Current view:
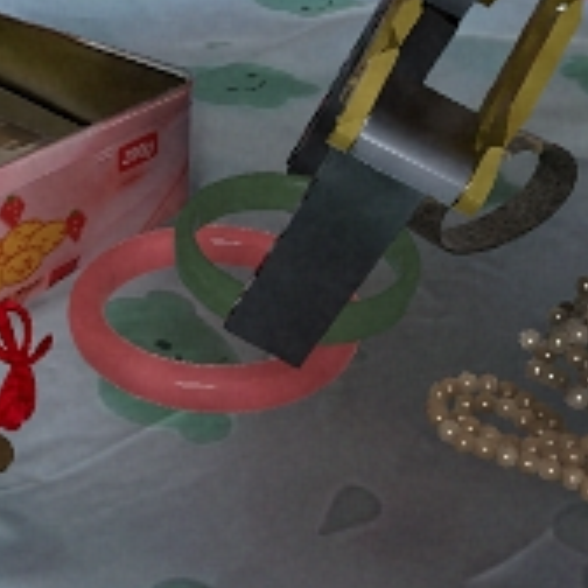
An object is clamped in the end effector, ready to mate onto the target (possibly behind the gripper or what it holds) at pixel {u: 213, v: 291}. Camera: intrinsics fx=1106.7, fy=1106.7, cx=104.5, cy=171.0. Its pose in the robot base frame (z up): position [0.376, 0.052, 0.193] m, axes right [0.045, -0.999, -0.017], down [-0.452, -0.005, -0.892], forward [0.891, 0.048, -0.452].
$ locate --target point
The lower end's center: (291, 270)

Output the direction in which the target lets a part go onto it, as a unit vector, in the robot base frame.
[0.00, 0.00, -1.00]

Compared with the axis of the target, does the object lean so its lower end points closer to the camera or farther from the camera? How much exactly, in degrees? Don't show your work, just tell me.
3 degrees farther

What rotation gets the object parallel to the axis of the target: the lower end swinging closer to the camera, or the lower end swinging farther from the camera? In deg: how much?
3 degrees closer

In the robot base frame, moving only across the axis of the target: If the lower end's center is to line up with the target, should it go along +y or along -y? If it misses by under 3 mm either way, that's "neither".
+y

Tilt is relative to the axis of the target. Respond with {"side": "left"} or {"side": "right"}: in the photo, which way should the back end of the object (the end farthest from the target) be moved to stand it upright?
{"side": "left"}

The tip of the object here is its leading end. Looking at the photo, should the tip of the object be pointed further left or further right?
It should be pointed further right.

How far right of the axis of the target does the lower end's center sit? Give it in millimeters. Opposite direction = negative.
22

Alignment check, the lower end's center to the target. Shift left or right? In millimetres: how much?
22 mm left

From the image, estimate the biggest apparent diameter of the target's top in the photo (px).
282

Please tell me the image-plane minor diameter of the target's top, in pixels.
156

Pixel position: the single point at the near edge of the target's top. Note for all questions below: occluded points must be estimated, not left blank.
(204, 378)

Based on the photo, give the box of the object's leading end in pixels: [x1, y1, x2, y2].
[173, 205, 411, 348]

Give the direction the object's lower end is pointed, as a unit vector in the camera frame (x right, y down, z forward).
[-0.09, 0.85, 0.52]

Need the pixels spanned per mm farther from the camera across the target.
1.9

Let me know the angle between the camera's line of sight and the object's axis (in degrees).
55

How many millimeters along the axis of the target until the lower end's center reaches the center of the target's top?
7 mm

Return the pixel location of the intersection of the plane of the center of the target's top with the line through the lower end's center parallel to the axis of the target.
(289, 292)
